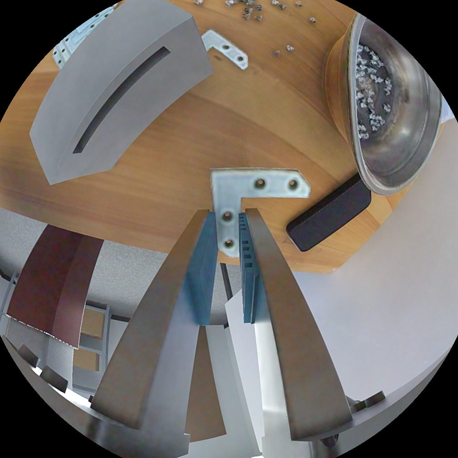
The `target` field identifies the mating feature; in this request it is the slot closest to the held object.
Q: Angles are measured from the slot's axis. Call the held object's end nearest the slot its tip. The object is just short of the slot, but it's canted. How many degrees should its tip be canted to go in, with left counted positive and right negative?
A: -11°
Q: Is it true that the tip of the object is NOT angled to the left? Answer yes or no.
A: no
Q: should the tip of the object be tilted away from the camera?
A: yes
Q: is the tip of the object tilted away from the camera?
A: no
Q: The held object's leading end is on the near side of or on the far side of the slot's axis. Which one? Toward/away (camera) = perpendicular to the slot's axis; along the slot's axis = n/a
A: Far side
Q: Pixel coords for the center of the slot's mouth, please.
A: [112, 101]
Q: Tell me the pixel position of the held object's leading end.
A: [209, 168]
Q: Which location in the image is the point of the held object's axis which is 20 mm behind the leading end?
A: [243, 199]
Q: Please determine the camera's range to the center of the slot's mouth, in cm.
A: 7.3 cm
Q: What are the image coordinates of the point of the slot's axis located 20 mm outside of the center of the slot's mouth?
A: [138, 136]
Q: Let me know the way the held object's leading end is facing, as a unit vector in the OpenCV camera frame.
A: [-0.73, -0.61, -0.30]
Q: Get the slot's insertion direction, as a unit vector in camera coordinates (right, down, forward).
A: [-0.59, -0.75, -0.28]
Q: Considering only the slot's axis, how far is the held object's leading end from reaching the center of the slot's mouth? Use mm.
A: 43.0 mm
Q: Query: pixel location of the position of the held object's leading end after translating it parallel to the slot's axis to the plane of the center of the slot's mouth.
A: [154, 100]
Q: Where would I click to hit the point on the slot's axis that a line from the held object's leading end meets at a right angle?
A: [178, 188]
